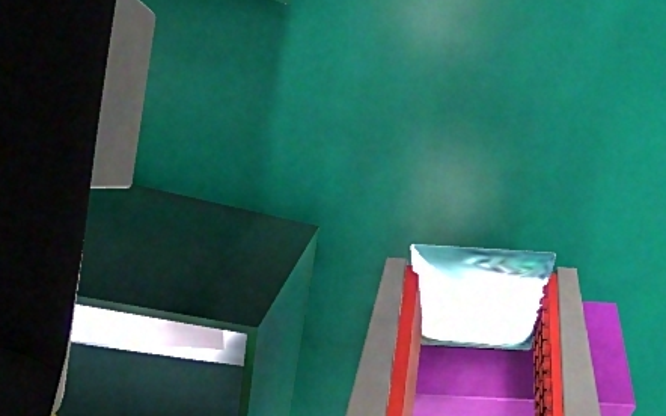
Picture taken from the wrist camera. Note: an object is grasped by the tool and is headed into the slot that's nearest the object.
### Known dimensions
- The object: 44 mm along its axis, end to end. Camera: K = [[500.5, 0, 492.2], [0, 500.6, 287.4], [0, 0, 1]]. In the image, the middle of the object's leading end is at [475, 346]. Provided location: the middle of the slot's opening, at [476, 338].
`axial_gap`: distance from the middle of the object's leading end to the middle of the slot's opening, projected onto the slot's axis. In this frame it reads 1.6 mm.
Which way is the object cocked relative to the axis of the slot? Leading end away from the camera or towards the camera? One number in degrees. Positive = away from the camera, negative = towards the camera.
+6

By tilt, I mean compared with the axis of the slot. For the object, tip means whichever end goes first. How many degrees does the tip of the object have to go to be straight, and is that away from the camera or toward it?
6°, toward the camera

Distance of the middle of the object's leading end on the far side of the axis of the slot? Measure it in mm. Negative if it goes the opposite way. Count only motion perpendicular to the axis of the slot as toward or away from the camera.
-4.0

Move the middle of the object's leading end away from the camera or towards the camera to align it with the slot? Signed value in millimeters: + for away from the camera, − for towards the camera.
+4.0

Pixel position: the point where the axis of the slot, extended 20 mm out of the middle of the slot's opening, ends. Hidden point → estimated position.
[480, 295]

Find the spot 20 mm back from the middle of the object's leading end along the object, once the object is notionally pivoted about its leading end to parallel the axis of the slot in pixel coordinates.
[479, 302]

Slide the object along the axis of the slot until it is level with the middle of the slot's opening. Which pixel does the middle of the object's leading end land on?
[475, 349]

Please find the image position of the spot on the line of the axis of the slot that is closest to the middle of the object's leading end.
[476, 335]
